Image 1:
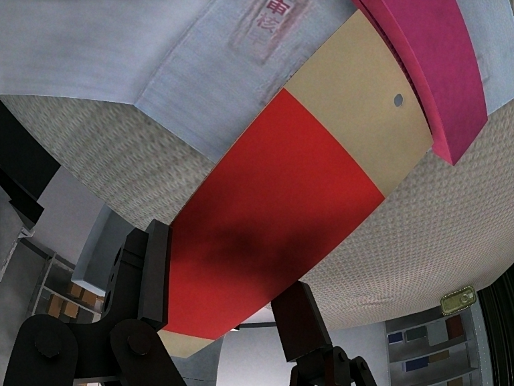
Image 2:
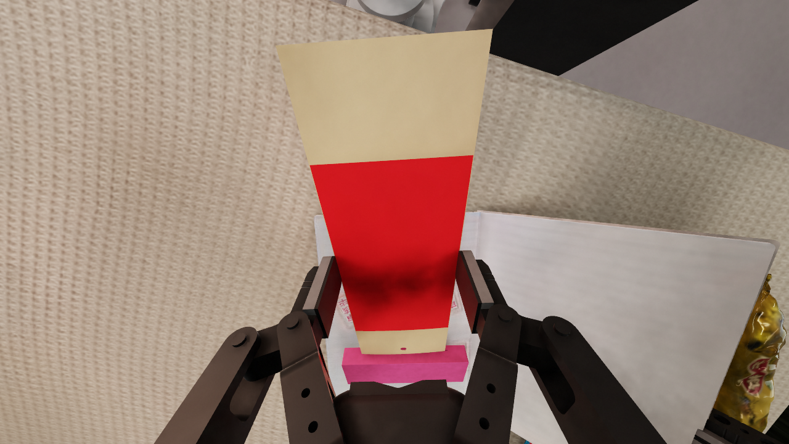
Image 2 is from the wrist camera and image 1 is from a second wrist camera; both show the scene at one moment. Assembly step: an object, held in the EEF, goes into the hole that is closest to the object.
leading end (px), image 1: x=410, y=86
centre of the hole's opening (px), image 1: x=408, y=76
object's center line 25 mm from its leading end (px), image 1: x=370, y=132
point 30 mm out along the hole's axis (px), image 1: x=358, y=129
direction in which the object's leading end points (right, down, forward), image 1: [0.65, -0.71, -0.28]
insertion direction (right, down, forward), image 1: [0.67, -0.69, -0.28]
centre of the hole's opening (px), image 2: x=406, y=352
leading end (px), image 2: x=403, y=353
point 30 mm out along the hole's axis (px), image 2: x=405, y=332
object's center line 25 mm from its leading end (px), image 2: x=402, y=337
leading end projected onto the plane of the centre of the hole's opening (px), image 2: x=403, y=354
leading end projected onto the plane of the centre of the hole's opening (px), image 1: x=414, y=82
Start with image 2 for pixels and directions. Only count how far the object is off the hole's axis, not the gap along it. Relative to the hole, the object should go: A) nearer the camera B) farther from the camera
B
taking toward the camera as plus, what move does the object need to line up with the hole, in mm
-2.0 mm
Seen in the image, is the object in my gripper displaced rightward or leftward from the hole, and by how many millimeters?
Leftward, 2.5 mm
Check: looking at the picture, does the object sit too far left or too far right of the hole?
Too far left
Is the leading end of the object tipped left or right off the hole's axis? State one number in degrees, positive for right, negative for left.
1
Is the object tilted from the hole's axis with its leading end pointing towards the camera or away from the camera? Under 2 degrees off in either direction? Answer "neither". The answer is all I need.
neither
